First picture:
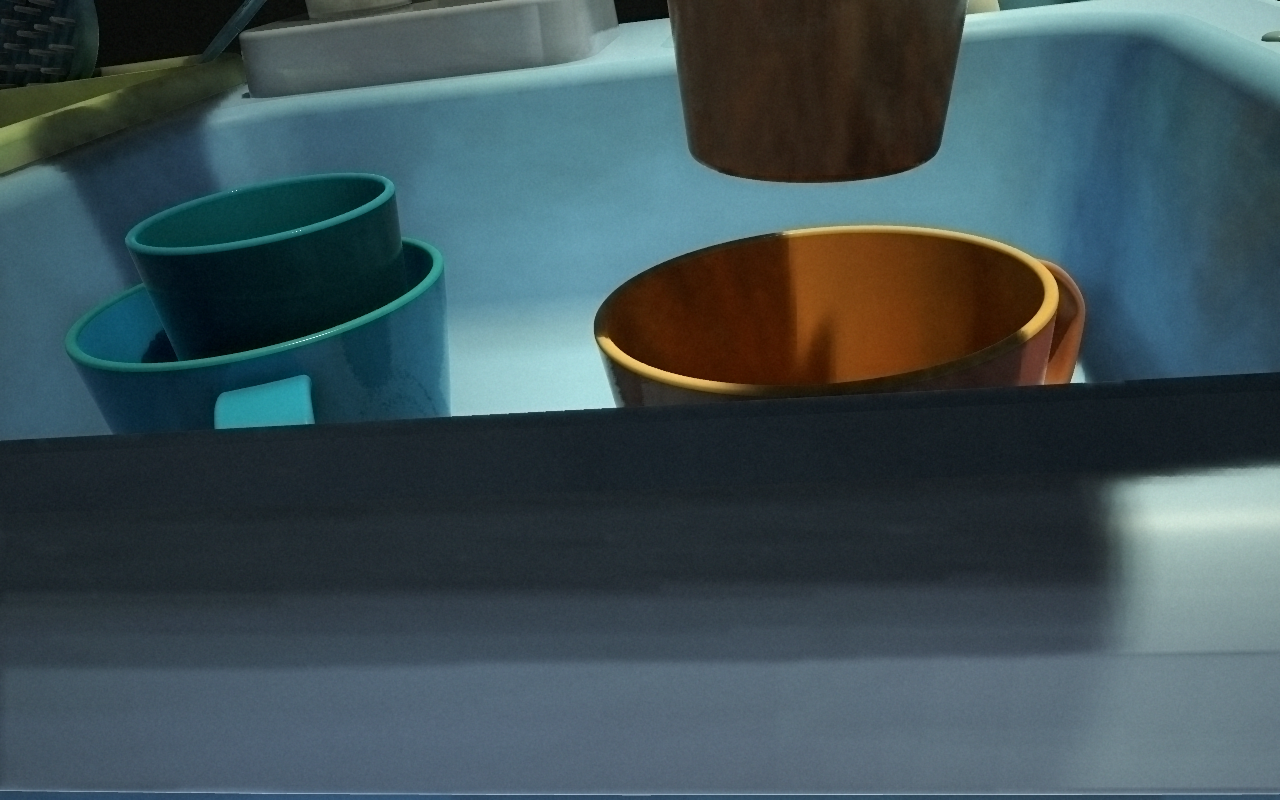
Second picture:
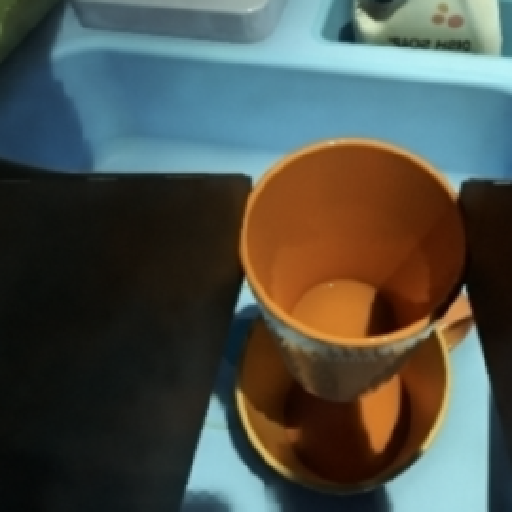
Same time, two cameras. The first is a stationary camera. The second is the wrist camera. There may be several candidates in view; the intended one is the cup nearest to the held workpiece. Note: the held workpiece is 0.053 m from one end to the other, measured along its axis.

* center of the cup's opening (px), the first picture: (816, 293)
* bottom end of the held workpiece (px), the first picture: (812, 151)
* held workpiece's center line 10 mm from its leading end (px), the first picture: (814, 67)
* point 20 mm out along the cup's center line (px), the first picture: (806, 138)
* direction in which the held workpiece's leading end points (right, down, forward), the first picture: [0.05, 0.89, 0.45]
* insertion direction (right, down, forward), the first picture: [0.13, 0.90, 0.42]
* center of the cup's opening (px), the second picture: (343, 365)
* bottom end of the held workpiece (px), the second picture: (343, 337)
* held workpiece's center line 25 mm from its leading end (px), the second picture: (348, 294)
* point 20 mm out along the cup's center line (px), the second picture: (340, 336)
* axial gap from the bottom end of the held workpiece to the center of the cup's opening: 18.2 mm
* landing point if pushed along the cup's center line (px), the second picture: (345, 363)
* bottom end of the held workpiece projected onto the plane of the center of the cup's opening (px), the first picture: (821, 291)
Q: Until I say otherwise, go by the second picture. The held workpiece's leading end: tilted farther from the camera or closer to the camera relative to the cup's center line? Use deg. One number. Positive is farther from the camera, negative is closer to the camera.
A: 2
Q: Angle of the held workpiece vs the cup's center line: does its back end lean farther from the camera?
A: no
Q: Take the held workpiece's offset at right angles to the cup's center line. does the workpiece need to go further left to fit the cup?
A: yes
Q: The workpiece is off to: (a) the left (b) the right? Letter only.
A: b
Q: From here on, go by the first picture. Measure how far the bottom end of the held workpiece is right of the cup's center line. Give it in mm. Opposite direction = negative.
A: 0.6
